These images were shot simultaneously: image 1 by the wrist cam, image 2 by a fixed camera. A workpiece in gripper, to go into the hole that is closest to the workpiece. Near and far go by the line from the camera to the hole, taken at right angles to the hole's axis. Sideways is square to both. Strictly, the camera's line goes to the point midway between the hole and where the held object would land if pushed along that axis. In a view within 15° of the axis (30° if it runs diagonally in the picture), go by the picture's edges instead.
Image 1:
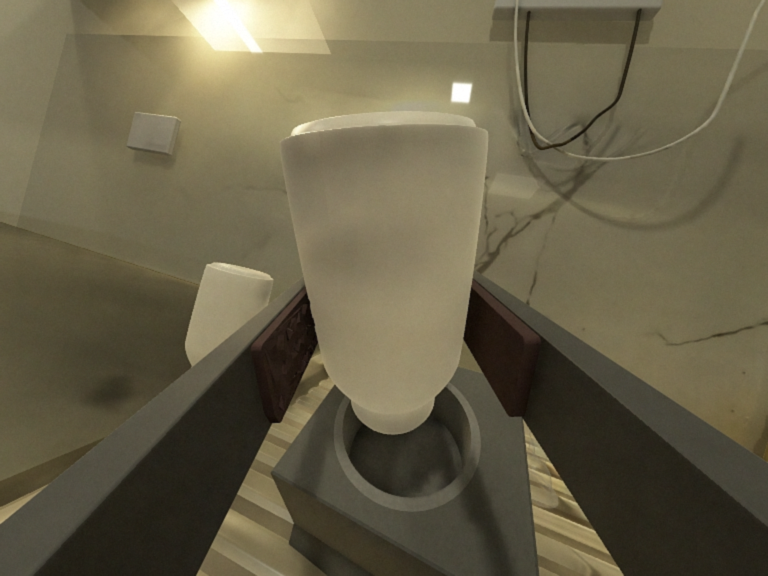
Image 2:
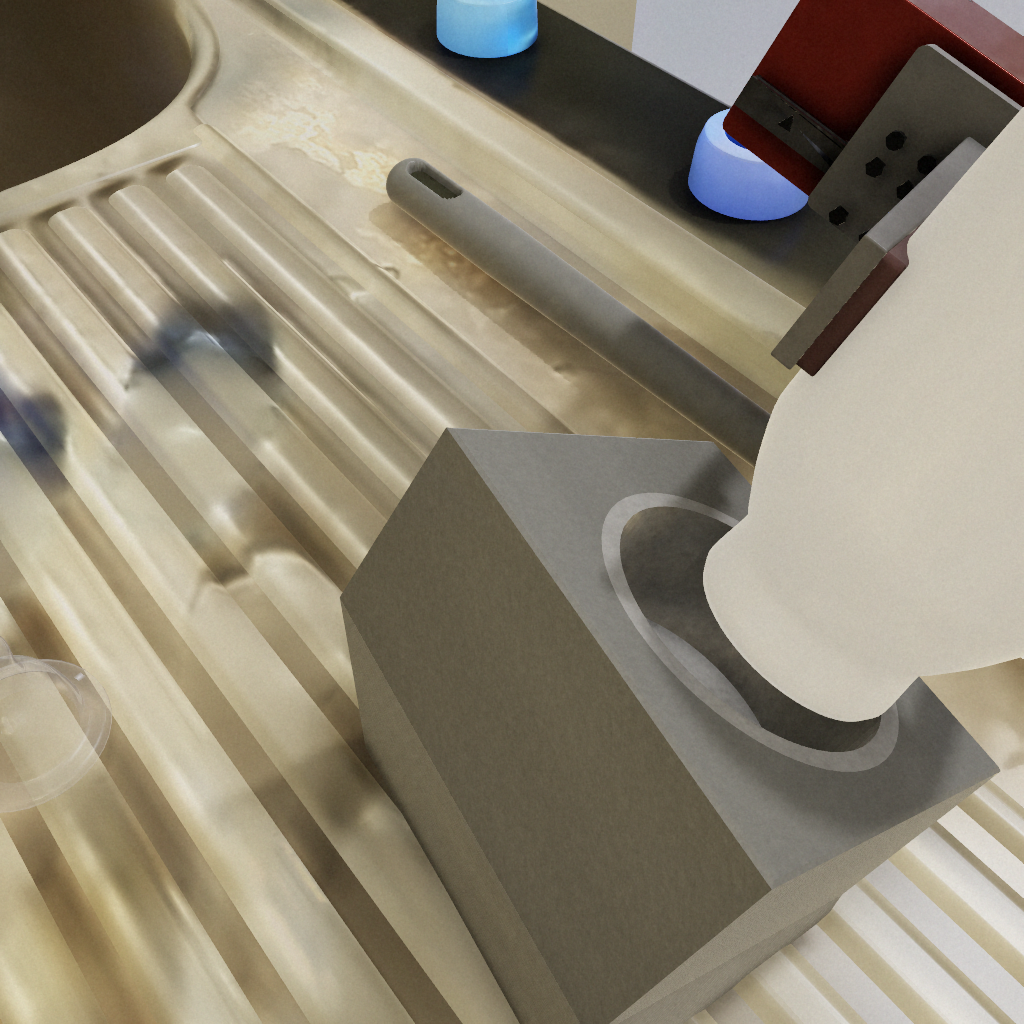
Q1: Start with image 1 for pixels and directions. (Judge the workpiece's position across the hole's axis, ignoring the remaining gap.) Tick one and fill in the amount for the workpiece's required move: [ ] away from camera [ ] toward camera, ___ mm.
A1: Toward camera, 6.9 mm

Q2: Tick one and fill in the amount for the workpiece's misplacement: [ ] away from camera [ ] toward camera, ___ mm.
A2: Away from camera, 6.9 mm

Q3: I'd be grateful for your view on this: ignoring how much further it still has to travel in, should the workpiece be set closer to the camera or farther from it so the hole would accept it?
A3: closer

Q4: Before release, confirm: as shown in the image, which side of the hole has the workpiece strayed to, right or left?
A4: Left

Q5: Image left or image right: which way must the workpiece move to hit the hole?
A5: Image right
